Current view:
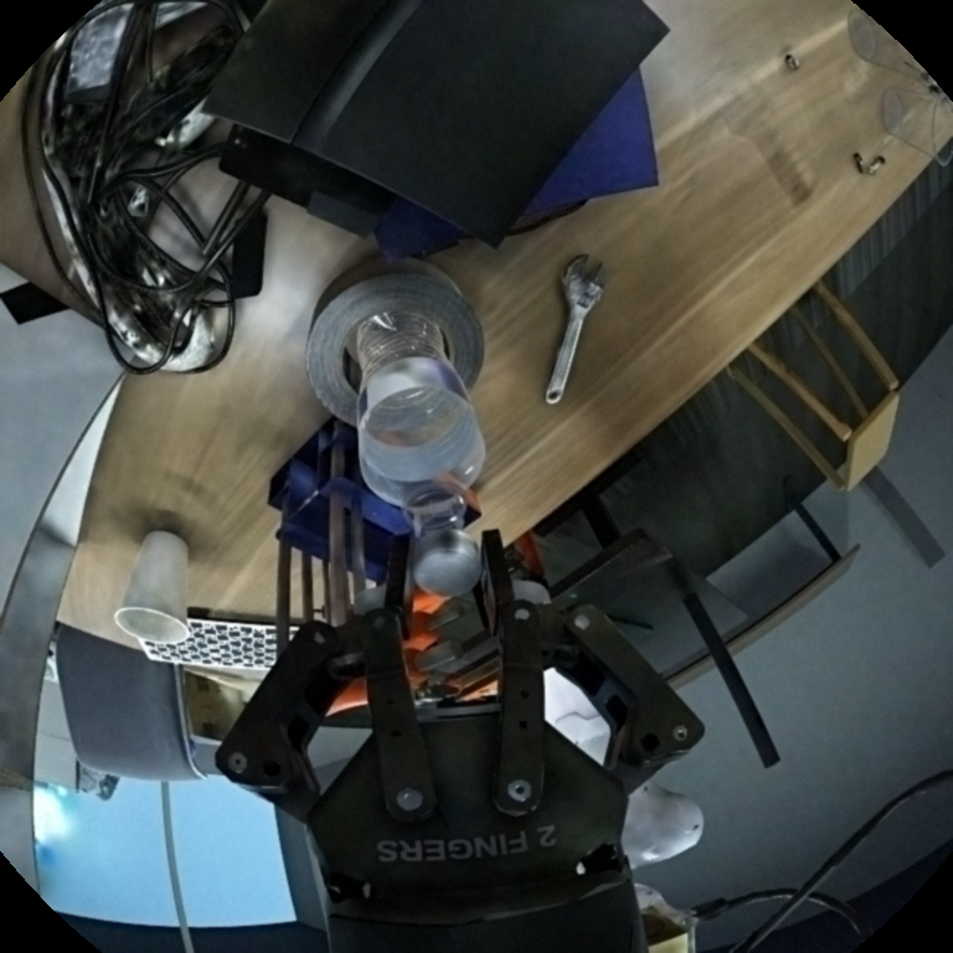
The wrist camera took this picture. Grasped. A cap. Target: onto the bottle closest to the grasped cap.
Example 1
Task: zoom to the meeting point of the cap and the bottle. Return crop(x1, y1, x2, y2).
crop(370, 490, 510, 630)
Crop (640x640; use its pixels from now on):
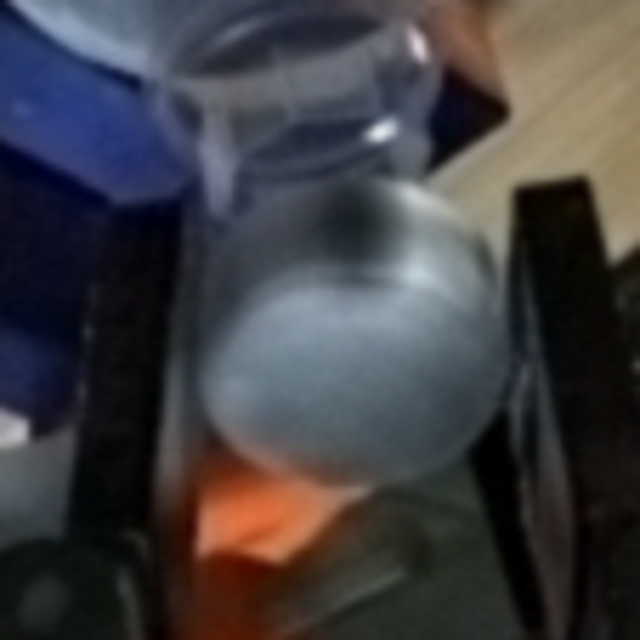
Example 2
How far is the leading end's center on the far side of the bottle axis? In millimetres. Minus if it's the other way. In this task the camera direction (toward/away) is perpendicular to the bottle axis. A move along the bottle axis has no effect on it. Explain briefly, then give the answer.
Leading end at (350, 295), bottle at (323, 181)
Gap along the axis ≈ 15.5 mm
Pushed straight on, it lands at (315, 160)
Its miss has a component of 22.5 px nearer to the camera
Scale that way ≈ 6.44 px/mm
Offset = 22.5 / 6.44 = 3.5 mm
So: -3.5
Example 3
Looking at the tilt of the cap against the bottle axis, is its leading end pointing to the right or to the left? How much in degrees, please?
right, 8°
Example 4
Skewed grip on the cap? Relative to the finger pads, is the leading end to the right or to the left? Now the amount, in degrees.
right, 1°
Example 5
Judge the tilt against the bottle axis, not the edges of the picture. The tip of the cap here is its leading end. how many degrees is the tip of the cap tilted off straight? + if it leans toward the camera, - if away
-16°
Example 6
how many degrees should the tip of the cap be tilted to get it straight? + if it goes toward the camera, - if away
+16°
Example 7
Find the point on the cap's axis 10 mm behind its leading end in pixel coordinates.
(354, 374)
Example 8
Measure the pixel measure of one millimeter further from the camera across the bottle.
6.3
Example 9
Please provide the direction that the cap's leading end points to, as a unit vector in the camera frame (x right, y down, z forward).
[-0.09, -0.51, 0.86]
